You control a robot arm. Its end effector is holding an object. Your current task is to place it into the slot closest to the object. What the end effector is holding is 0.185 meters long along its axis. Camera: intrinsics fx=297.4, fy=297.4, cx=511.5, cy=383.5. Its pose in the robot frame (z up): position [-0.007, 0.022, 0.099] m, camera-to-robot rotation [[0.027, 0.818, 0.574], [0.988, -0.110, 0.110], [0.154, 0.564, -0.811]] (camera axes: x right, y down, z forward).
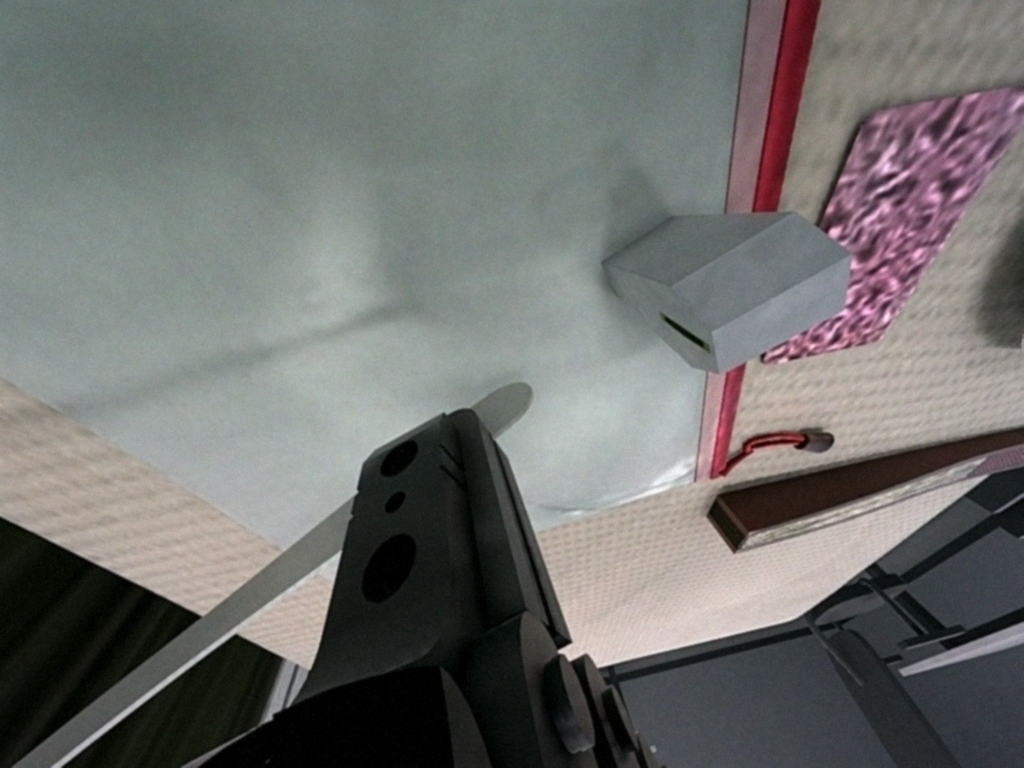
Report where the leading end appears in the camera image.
(529, 386)
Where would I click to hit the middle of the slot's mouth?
(682, 331)
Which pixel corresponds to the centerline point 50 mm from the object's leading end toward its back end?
(336, 534)
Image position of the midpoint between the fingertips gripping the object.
(447, 474)
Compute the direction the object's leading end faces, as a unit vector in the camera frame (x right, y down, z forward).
[0.79, -0.59, 0.17]
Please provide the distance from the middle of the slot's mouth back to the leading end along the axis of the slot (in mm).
35 mm
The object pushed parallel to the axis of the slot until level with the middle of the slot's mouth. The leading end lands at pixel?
(674, 301)
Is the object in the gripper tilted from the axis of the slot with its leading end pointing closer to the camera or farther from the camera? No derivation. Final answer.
Farther
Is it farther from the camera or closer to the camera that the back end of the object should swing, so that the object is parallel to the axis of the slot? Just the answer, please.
Farther
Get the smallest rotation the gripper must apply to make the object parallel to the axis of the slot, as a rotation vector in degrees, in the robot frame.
[18, 10, 7]
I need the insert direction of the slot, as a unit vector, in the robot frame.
[-0.50, 0.87, 0.00]
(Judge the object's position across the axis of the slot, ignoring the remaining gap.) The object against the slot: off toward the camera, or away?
toward the camera
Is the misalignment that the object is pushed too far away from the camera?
No
